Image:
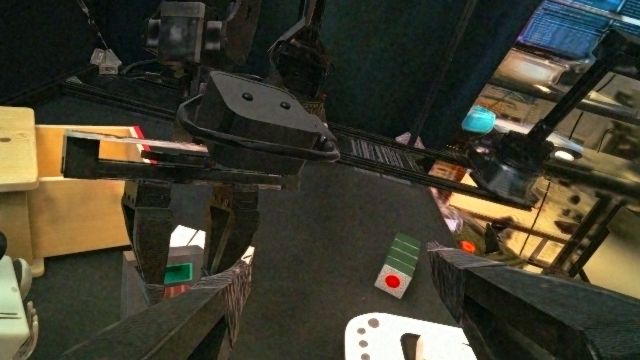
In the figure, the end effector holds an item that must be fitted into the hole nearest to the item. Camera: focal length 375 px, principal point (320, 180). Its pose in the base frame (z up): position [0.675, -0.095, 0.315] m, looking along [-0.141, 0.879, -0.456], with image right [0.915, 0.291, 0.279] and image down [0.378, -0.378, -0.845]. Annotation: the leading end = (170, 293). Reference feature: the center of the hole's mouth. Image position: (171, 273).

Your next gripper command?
Tilt the item's tail end 3° up in the image, pivoting on its leading end. Twist it 2° clockwise, as seen from its tail end. Move the item 2.5 mm right and 12.8 mm up in the image. Then push it straight in.
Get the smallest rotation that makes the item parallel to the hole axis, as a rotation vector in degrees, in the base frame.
[-3, -2, 1]
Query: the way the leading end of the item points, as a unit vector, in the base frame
[-0.62, 0.63, -0.46]
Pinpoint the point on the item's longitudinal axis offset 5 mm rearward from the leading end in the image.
(172, 295)
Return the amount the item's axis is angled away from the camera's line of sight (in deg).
23°
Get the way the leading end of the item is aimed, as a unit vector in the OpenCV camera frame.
[-0.51, -0.09, 0.85]
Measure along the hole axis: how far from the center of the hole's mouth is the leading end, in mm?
Can't tell exactly from this far: probably 0 to 32 mm. A closer look would help.
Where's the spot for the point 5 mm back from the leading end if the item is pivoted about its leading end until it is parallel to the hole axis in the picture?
(172, 295)
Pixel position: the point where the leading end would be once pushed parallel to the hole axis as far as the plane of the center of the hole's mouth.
(168, 290)
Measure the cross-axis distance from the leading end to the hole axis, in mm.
13.1 mm
